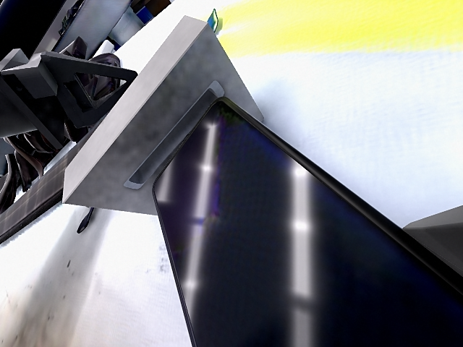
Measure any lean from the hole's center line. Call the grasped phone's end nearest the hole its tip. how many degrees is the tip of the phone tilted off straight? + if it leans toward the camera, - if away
-3°
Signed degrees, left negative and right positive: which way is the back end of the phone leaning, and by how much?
-2°
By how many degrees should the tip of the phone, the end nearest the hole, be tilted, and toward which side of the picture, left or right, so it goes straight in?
2° to the left
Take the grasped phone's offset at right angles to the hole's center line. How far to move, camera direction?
5.0 mm toward the camera.
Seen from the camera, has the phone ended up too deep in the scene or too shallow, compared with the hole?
Too deep
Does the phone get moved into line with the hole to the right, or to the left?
left
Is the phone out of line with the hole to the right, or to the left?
right
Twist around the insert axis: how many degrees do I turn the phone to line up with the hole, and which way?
6°, clockwise
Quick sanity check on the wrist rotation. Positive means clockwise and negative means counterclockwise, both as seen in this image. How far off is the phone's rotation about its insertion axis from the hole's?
-6°
